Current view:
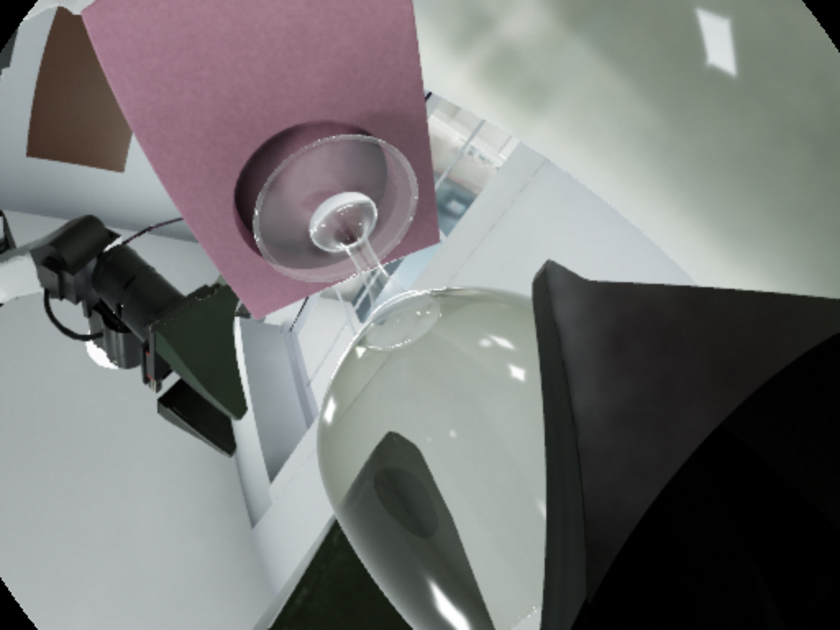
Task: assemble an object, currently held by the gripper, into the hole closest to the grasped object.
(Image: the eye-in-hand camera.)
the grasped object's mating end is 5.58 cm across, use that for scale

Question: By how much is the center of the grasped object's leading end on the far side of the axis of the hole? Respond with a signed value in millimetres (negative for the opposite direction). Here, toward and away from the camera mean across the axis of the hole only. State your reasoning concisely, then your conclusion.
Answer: Leading end at [339, 214], hole at [318, 202]
Gap along the axis ≈ 7.0 mm
Pushed straight in, it lands at [334, 204]
Its miss has a component of 8.5 px further from the camera
Scale that way ≈ 2.48 px/mm
Offset = 8.5 / 2.48 = 3.4 mm
Answer: 3.4

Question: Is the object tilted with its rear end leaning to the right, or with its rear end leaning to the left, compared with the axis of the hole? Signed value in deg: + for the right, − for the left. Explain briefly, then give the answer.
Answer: Leading end at [339, 214]
50 mm back along its center line: [406, 329]
If it were straight, that would be at [394, 328]
The difference has a component of 11.3 px to the right
At about 4.37 px/mm, that's 11.3 / 4.37 = 2.6 mm
Its rear end leans asin(2.6 / 50) = 3° that way, so its leading end points to the left
Answer: 3

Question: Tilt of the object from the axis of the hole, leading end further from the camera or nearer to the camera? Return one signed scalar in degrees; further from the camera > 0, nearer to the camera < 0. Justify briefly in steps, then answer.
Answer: If it were straight, the object would be seen about 34° from end-on
It's seen about 37° from end-on
Its rear end leans 37 - 34 = 3° further from the camera, so its leading end points nearer to the camera
Answer: -3

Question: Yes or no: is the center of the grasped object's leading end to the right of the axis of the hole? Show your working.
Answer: Leading end at [339, 214], hole at [318, 202]
Gap along the axis ≈ 7.0 mm
Pushed straight in, it lands at [334, 204]
Its miss has a component of 13.8 px to the right
Scale that way ≈ 2.97 px/mm
Offset = 13.8 / 2.97 = 4.6 mm
Answer: Yes

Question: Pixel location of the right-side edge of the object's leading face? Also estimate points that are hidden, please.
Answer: [414, 180]

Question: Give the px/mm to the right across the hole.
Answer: 3.0

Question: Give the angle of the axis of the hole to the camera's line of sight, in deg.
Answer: 30 degrees

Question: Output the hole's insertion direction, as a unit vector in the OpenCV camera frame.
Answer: [-0.41, -0.71, 0.58]

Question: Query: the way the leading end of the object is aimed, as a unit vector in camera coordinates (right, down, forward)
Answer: [-0.46, -0.72, 0.52]

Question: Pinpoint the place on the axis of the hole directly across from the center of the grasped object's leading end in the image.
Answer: [322, 212]
